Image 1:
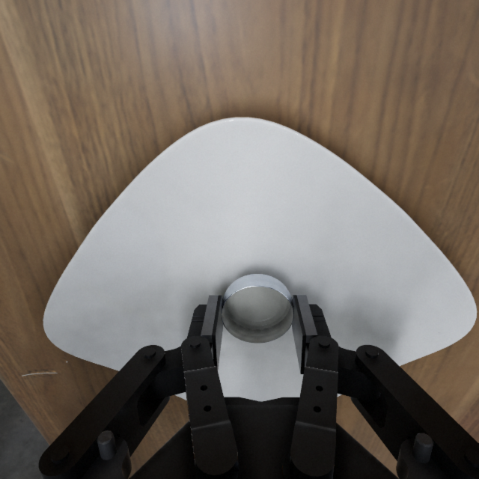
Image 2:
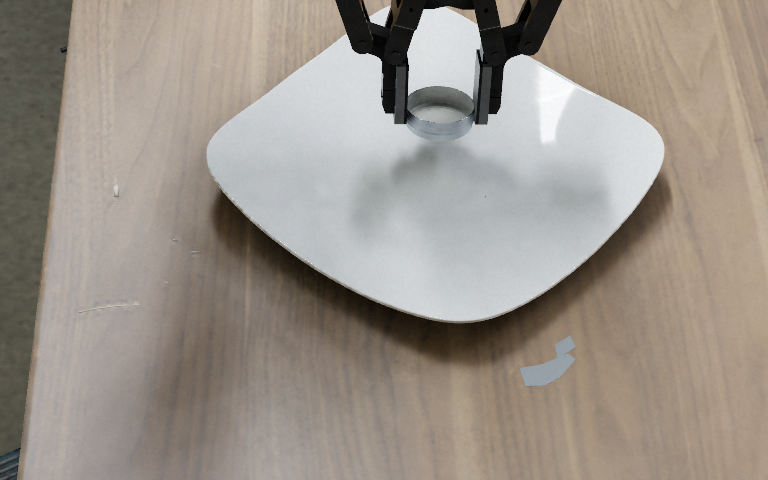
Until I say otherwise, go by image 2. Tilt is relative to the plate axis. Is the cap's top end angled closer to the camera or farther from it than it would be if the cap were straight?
It's angled farther from the camera.

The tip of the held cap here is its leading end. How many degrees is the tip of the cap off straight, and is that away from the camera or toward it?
10°, toward the camera

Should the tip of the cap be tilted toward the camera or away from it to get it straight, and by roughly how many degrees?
Away from the camera, 10°

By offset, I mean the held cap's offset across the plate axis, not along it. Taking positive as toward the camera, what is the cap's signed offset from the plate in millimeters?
-20.9 mm

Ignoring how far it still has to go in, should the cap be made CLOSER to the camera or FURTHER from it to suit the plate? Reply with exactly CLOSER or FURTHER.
CLOSER

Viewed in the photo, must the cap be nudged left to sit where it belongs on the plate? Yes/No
No

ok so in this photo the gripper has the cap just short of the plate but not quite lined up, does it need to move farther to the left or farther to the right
farther to the right

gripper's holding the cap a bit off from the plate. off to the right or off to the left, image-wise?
to the left
